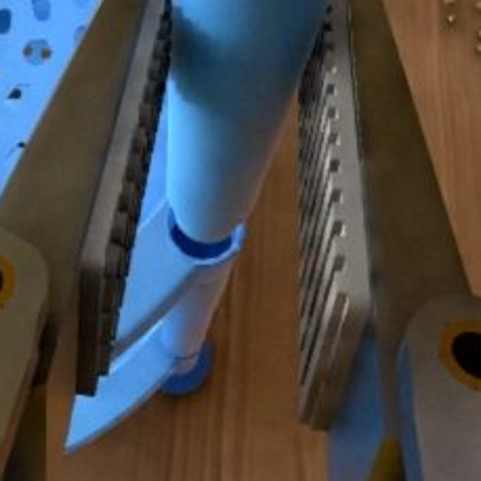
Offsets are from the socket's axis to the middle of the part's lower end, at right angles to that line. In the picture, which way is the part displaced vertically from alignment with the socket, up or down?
Down

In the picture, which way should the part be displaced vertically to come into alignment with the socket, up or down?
Up

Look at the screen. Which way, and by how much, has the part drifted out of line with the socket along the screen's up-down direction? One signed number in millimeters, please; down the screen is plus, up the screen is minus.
+2.0 mm
